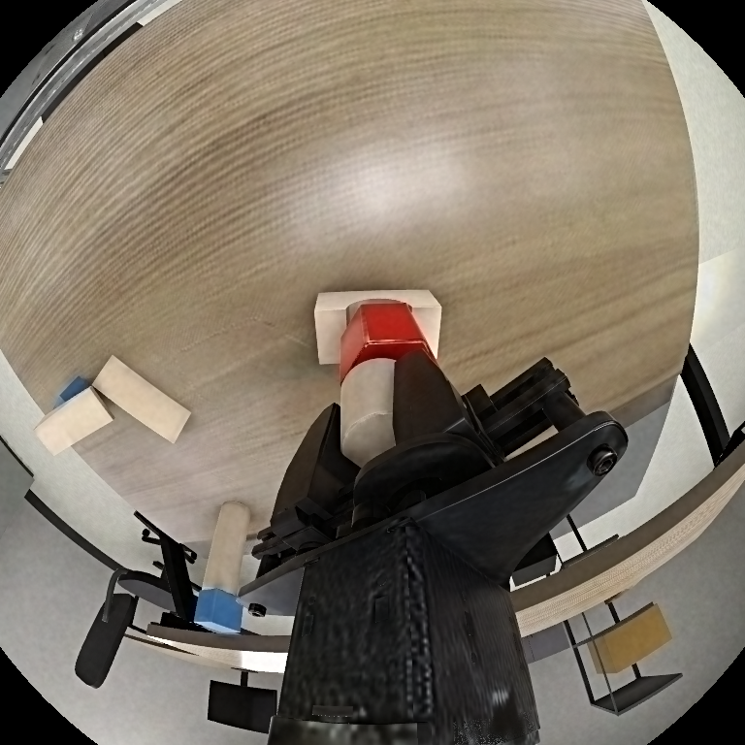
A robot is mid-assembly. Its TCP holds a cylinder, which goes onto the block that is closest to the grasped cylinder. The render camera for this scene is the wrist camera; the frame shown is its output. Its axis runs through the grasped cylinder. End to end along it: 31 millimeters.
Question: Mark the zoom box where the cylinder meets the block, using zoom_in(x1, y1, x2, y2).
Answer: zoom_in(190, 200, 460, 470)
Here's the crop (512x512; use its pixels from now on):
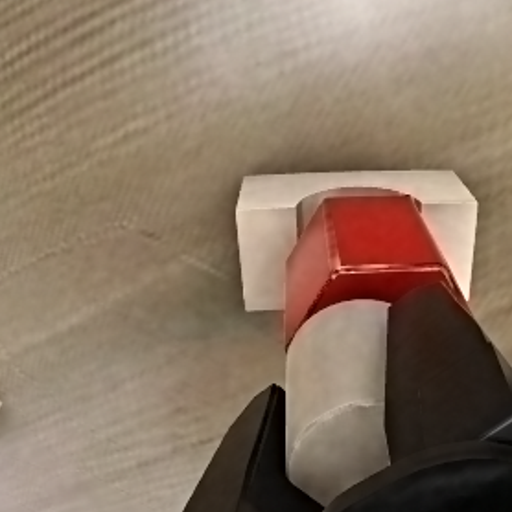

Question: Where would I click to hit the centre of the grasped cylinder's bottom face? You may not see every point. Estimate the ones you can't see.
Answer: (359, 361)

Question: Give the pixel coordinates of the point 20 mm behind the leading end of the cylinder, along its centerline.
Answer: (370, 427)

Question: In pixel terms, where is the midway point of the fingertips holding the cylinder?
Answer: (369, 389)

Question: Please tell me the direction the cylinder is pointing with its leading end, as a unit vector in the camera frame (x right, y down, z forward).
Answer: [-0.07, -0.52, 0.85]

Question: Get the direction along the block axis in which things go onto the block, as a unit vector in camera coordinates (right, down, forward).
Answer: [-0.08, -0.53, 0.85]

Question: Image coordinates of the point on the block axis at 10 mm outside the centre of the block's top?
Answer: (393, 378)

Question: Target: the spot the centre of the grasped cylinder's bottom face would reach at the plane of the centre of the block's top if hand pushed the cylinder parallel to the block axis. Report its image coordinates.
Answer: (358, 353)

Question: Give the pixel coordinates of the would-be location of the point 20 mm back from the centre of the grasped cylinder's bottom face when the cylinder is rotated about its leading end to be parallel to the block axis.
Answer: (370, 427)

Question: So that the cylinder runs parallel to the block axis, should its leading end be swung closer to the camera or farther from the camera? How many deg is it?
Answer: 0°

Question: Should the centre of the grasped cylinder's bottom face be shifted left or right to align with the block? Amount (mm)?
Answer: 5.8 mm right

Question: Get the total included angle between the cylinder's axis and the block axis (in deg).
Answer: 0
